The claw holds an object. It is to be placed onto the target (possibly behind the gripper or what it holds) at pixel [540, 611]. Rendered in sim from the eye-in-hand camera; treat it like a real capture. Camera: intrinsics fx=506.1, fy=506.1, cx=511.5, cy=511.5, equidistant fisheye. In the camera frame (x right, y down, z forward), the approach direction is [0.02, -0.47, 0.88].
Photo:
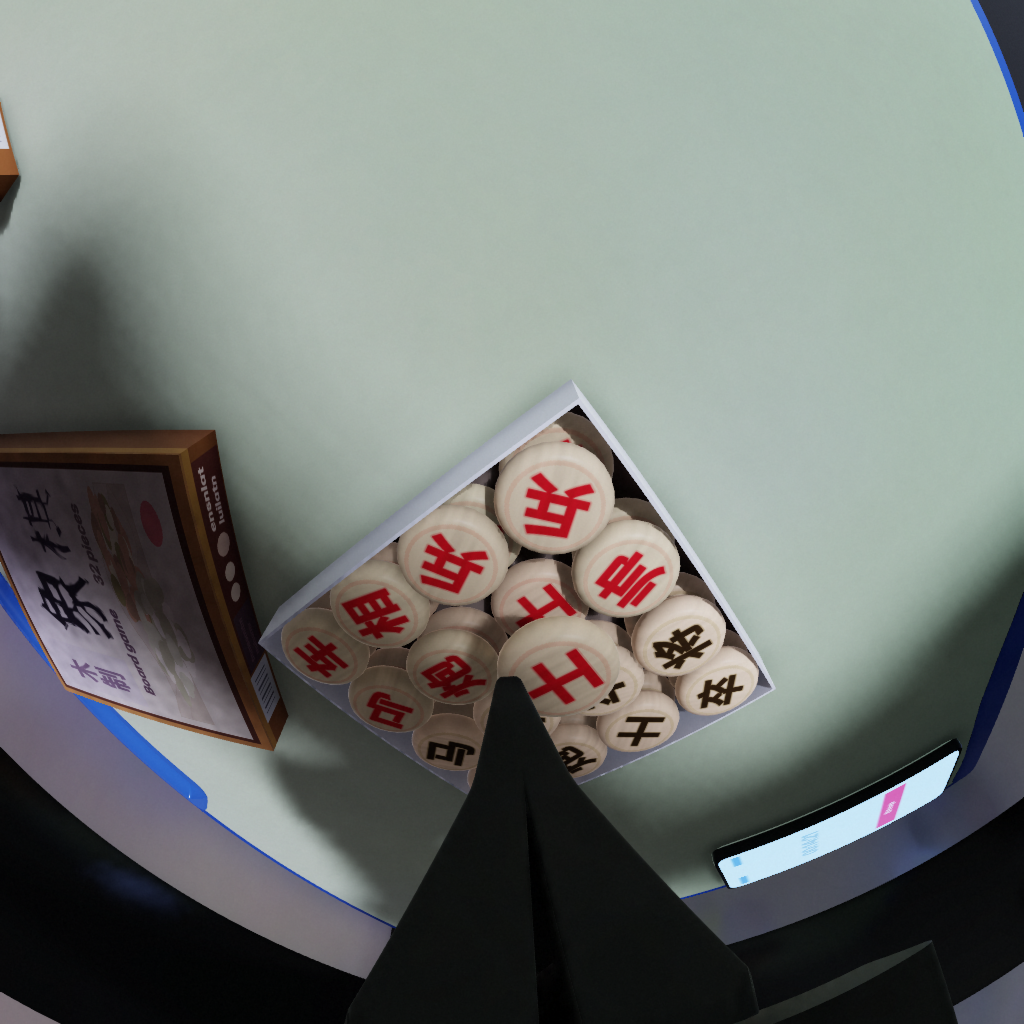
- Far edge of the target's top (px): (543, 646)
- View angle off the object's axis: 41 degrees

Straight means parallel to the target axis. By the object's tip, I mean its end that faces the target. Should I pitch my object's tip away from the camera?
No.

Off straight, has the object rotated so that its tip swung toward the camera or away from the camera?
Away from the camera
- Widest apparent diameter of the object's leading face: 112 px
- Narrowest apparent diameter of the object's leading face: 83 px
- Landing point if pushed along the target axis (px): (552, 596)
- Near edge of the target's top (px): (538, 573)
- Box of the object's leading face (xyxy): [501, 612, 612, 695]
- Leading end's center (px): (557, 656)
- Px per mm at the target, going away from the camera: 2.9

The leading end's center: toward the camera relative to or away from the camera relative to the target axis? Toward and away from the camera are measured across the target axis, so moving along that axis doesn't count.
Toward

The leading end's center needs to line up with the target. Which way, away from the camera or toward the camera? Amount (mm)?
Away, 5 mm
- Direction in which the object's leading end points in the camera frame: [0.00, -0.42, 0.91]

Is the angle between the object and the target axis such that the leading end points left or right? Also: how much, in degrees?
Left, 1 degree
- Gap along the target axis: 22 mm

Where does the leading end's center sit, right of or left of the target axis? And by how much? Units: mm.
Right, 3 mm

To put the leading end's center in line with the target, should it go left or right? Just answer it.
Left
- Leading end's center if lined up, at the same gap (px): (543, 672)
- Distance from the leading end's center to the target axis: 6 mm
